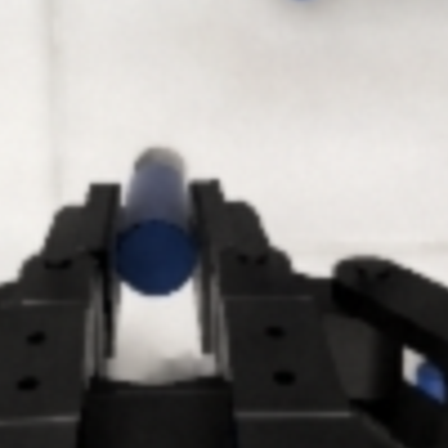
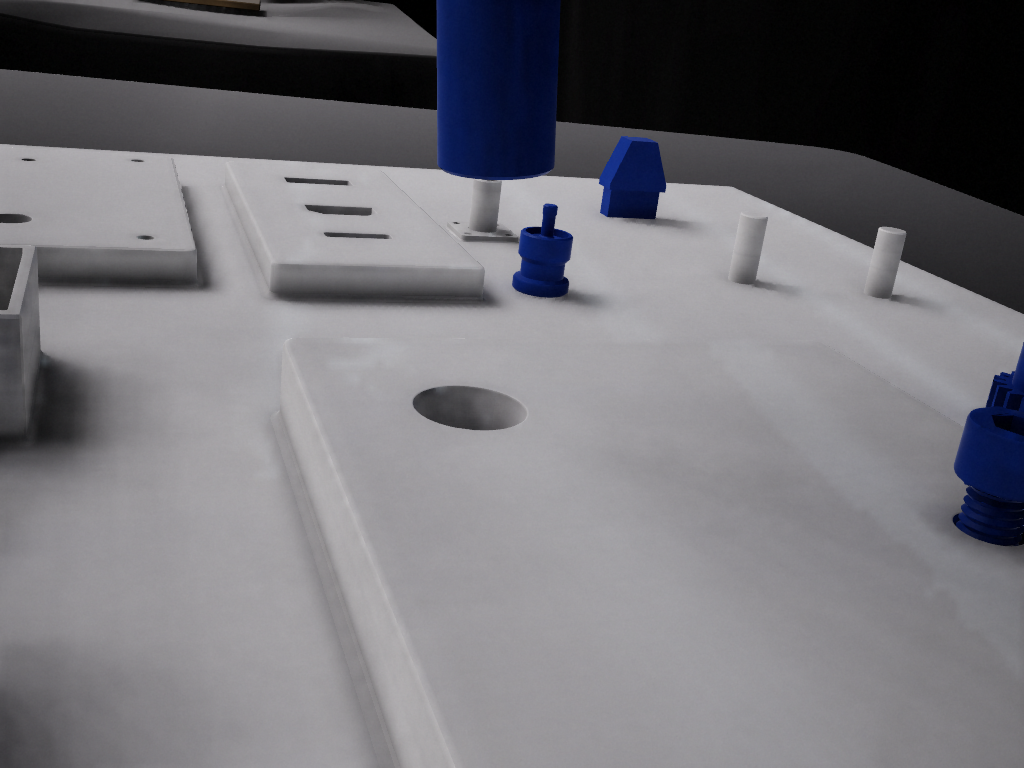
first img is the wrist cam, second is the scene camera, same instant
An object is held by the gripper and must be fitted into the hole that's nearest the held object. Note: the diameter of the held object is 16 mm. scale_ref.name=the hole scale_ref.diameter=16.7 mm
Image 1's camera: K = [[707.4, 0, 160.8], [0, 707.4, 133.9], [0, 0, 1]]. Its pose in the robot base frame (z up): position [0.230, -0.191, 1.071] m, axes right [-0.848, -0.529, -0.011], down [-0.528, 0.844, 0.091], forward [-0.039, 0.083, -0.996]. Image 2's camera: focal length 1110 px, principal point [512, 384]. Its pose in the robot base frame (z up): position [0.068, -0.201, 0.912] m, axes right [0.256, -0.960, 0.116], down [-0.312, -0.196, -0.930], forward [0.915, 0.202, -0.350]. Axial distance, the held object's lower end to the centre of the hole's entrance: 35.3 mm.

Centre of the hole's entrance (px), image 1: [160, 172]
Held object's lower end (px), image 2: [495, 168]
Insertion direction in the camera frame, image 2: [-0.12, 0.93, 0.35]
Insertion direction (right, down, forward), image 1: [0.01, -0.09, 1.00]
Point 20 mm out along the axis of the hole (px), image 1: [159, 182]
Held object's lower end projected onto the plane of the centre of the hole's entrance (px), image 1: [158, 172]
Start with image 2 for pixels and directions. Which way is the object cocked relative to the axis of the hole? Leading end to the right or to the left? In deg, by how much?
Right, 5.4°
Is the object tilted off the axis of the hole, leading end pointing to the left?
No
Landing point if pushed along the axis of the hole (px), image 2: [469, 405]
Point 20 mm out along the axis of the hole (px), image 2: [484, 276]
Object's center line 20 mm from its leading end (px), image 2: [498, 14]
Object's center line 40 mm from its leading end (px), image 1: [155, 243]
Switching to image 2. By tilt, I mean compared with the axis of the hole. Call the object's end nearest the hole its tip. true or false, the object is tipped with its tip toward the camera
false
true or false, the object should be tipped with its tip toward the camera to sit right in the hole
true
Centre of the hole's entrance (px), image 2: [470, 406]
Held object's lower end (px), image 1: [156, 192]
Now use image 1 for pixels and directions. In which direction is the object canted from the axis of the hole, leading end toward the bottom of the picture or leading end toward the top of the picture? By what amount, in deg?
Up, 5.8°
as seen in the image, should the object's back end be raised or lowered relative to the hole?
it should be raised.
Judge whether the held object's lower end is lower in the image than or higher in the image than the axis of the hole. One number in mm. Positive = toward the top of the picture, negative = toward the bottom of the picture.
0.0
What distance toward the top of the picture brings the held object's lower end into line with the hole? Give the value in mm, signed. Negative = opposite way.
0.0
